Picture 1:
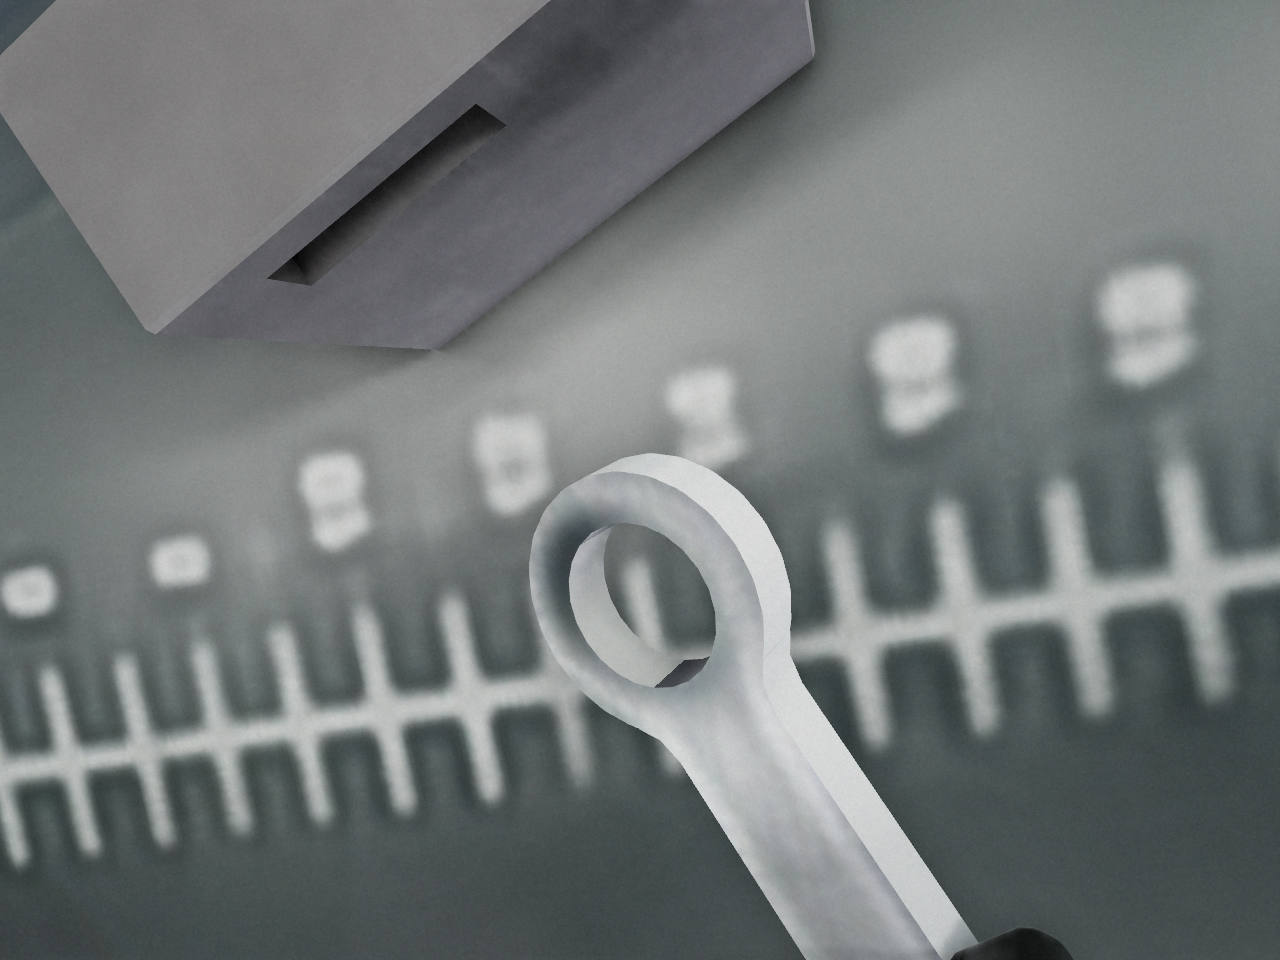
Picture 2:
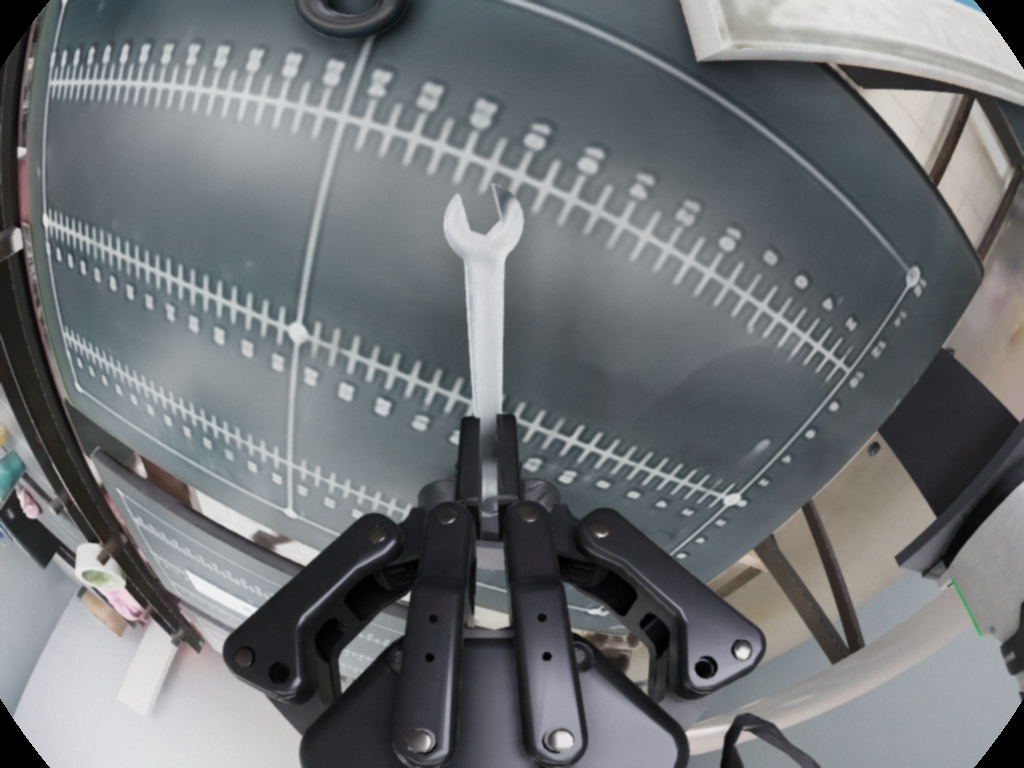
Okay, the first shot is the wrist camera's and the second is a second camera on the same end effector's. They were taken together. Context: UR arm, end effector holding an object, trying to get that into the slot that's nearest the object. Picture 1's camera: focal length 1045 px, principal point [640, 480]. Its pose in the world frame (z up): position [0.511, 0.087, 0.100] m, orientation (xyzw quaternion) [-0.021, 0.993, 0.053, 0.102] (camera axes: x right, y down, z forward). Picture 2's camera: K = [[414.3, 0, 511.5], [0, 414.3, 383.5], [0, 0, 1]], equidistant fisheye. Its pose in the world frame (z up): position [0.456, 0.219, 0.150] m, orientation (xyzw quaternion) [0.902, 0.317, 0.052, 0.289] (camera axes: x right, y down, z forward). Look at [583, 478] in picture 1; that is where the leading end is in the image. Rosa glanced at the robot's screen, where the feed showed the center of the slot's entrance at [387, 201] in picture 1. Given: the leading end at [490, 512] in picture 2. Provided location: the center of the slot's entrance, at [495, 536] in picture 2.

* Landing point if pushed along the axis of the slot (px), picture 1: [381, 184]

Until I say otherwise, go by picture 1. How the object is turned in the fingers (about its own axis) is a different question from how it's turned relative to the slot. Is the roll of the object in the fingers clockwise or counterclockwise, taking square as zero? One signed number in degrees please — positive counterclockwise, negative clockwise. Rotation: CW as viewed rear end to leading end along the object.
14

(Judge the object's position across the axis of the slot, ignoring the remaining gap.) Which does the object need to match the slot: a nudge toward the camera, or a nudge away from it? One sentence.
It needs a nudge away from the camera.

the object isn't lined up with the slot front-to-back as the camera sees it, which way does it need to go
back, away from the camera

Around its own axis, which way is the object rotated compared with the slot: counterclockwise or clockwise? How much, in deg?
21° counterclockwise
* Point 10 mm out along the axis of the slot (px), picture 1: [475, 329]
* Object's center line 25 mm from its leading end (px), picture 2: [489, 474]

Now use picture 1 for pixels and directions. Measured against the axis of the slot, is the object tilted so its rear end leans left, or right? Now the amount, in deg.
1° left

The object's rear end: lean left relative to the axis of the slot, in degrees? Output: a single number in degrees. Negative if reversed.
1
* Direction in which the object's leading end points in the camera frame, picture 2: [-0.01, 0.82, 0.57]
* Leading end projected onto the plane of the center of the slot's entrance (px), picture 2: [492, 541]
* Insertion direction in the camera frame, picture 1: [-0.57, -0.82, 0.03]

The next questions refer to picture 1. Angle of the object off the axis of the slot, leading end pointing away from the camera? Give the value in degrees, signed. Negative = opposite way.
1
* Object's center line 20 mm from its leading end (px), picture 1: [767, 759]
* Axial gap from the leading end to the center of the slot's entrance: 21.9 mm
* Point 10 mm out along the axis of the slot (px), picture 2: [494, 524]

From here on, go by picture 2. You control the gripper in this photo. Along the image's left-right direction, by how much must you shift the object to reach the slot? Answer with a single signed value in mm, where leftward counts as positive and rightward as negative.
-1.4 mm

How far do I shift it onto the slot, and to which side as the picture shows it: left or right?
1.4 mm to the right
